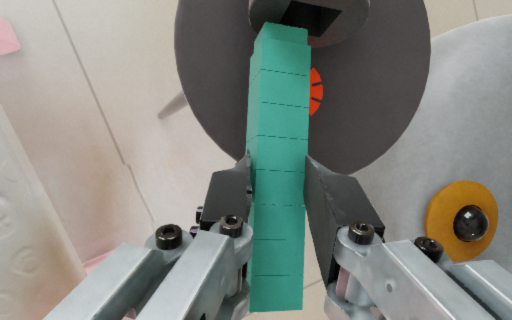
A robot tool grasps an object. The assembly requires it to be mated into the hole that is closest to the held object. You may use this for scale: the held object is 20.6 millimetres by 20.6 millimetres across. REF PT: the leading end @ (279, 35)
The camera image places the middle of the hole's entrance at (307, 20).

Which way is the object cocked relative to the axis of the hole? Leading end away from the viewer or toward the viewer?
Toward

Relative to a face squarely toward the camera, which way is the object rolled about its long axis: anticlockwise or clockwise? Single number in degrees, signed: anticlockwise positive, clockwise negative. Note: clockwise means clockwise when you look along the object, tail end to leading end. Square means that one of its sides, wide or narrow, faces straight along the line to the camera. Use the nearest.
-18

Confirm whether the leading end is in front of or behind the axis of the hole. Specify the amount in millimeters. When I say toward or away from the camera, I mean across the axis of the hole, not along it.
Behind, 3.6 mm

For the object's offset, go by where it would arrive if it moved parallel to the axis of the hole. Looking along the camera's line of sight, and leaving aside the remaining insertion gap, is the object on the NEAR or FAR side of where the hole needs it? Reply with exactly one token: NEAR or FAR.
FAR

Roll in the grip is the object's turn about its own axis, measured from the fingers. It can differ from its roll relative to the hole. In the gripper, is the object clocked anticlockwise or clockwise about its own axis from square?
Clockwise

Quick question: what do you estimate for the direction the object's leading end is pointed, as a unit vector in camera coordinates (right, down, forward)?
[0.05, -0.99, 0.10]

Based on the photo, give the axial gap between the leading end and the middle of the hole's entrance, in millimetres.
4.9 mm

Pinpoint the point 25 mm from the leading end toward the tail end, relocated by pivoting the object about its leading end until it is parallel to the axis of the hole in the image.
(276, 91)

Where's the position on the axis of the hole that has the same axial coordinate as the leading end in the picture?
(306, 31)

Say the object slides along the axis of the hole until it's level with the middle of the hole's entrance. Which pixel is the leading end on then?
(280, 25)
